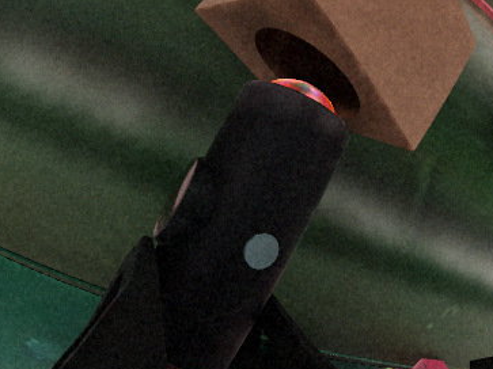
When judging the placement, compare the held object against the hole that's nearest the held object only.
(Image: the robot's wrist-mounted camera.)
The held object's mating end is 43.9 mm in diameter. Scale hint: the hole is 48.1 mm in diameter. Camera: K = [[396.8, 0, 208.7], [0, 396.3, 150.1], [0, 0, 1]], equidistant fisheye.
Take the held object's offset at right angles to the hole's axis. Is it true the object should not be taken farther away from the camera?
Yes

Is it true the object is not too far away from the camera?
No

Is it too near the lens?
No

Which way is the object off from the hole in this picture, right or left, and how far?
Right, 4 mm

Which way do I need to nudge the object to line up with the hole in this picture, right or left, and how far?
Left, 4 mm

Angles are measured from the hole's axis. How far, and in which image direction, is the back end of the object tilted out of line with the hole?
12° to the right

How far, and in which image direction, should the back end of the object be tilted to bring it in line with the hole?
12° to the left
